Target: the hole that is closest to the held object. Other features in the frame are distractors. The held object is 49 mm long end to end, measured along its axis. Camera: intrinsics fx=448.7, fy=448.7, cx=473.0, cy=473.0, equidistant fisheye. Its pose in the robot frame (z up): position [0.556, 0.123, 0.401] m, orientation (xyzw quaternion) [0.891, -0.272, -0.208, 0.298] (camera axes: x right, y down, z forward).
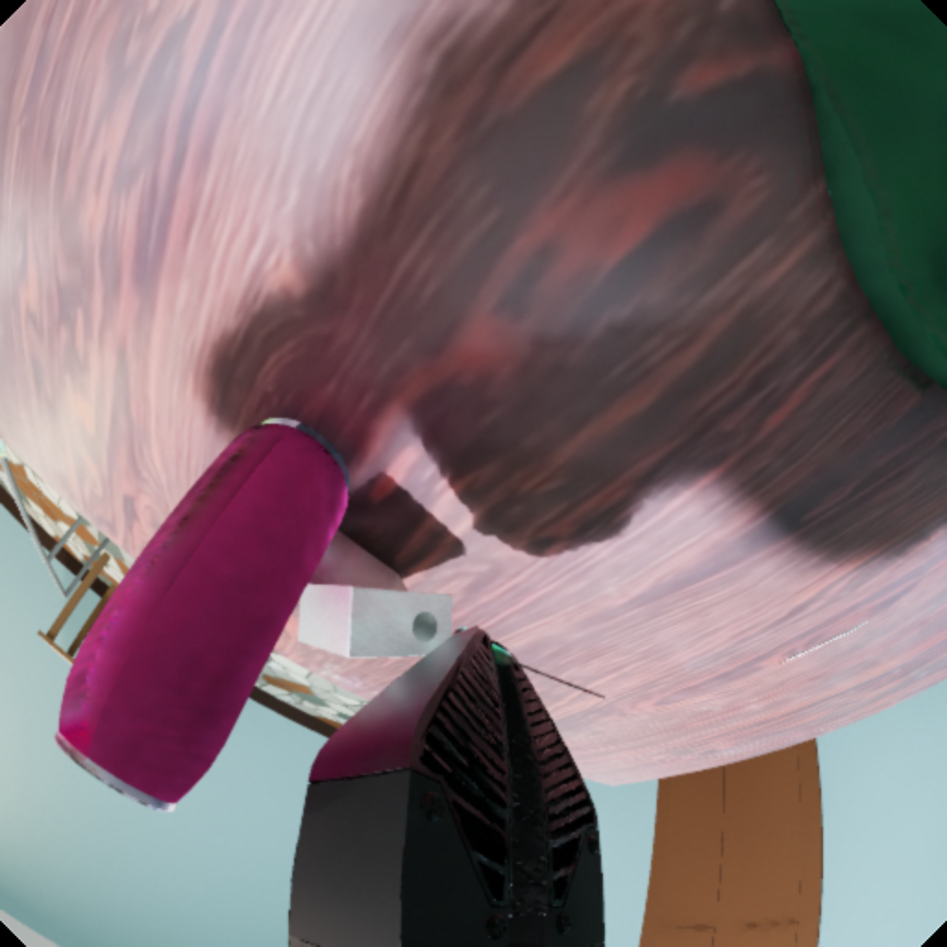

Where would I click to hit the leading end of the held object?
(460, 638)
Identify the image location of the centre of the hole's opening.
(425, 627)
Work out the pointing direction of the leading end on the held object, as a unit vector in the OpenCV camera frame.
[-0.58, 0.03, 0.81]
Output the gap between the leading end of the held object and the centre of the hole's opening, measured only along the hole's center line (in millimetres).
9.9 mm
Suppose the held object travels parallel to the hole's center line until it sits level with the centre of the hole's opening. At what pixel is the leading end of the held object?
(437, 635)
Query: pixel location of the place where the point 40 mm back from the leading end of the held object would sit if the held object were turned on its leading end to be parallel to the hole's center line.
(586, 649)
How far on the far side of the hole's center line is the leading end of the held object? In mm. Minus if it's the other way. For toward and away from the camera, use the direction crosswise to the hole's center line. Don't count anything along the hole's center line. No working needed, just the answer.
5.0
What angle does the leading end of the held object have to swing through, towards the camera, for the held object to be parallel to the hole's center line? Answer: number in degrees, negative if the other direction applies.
6
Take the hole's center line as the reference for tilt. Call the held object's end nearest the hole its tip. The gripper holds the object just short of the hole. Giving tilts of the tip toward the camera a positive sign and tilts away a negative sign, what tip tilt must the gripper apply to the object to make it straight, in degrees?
+6°
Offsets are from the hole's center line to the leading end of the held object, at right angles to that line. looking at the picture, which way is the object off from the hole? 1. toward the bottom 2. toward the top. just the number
1
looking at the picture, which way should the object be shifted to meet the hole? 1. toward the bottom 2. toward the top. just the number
2
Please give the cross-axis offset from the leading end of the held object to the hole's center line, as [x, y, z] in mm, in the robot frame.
[-0.1, 5.4, 0.2]
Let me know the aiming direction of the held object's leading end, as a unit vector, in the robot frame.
[-0.89, -0.01, -0.45]
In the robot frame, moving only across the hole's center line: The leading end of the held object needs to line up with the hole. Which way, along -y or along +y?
+y
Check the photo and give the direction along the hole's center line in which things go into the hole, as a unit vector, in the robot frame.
[-0.97, 0.00, -0.25]
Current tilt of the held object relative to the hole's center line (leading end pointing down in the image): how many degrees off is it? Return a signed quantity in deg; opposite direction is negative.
-11
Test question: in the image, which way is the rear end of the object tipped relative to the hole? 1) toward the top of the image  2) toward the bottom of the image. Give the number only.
2
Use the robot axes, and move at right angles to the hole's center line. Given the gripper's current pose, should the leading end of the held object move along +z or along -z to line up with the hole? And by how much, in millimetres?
+z, 0.2 mm
